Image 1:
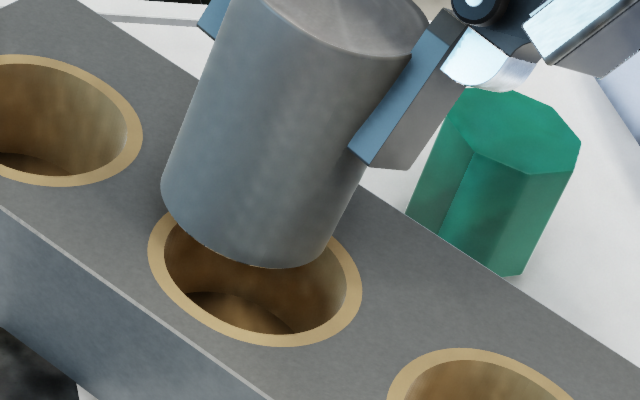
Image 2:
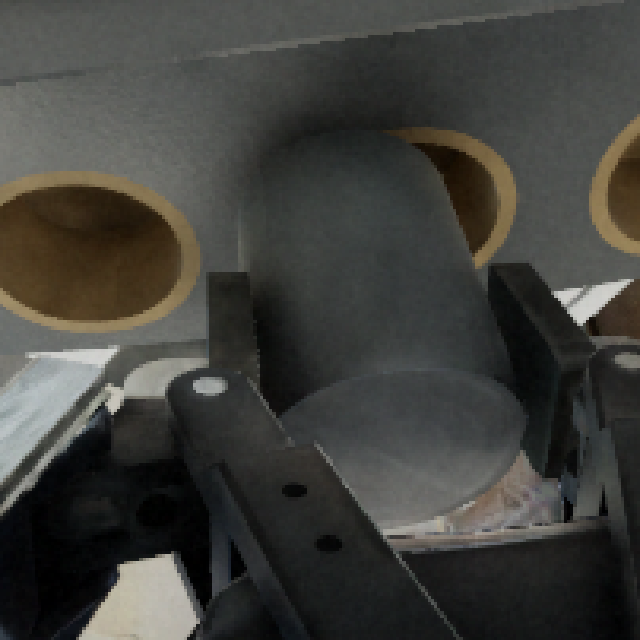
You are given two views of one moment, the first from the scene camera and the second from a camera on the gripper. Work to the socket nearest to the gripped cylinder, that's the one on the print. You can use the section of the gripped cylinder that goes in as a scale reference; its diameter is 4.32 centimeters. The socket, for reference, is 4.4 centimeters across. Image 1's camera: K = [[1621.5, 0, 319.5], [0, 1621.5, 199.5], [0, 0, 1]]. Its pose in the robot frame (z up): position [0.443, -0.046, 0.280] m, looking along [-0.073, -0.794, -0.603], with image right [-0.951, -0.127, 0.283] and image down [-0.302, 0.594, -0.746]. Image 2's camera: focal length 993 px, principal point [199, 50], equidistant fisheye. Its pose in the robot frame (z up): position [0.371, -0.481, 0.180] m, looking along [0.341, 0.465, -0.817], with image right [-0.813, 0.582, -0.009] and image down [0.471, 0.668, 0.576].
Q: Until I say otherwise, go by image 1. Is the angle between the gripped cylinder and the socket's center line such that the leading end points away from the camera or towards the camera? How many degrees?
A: Towards, 5°
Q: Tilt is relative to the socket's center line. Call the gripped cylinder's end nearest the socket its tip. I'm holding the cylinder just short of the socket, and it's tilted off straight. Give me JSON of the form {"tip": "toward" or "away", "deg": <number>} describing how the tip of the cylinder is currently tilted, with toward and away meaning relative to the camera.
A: {"tip": "toward", "deg": 5}
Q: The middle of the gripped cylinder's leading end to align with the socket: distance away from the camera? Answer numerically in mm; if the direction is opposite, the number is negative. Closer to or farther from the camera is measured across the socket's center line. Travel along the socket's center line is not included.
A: -13
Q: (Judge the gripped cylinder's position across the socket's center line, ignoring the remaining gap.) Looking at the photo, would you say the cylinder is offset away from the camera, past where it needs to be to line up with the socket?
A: Yes
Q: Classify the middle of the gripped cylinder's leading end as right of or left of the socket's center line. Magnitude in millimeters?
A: Left, 7 mm
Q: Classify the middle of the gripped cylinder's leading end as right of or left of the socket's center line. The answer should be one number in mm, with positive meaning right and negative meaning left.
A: -7
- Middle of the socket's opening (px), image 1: [256, 267]
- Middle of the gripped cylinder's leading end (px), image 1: [243, 211]
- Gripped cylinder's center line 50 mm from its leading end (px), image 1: [320, 42]
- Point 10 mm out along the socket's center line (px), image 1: [267, 236]
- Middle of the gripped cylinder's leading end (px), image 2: [342, 215]
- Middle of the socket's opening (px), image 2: [397, 222]
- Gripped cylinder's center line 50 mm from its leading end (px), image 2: [380, 402]
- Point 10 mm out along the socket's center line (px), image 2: [404, 256]
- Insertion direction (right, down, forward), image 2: [0.01, -0.58, 0.82]
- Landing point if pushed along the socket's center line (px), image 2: [340, 199]
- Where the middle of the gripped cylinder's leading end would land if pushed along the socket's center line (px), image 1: [238, 225]
